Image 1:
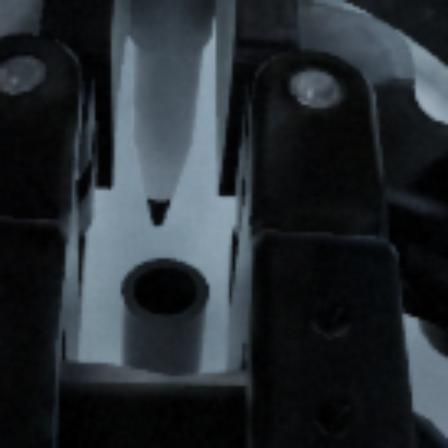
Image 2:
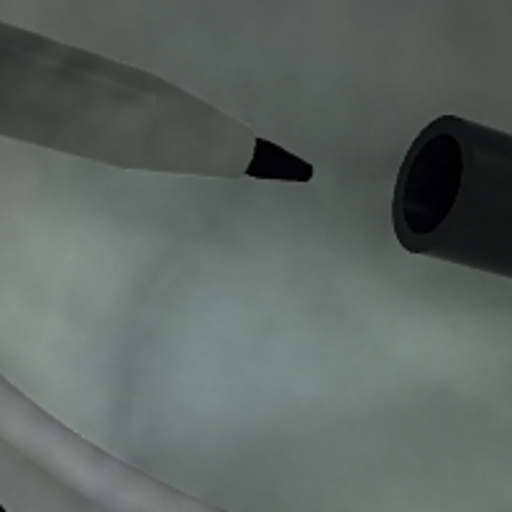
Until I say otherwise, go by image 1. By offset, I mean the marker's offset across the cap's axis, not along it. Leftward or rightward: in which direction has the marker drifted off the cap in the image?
Leftward

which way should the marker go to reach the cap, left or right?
right

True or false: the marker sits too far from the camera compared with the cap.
True

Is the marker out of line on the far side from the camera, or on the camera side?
On the far side from the camera, 1.6 mm.

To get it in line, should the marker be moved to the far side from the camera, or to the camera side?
To the camera side, 1.6 mm.
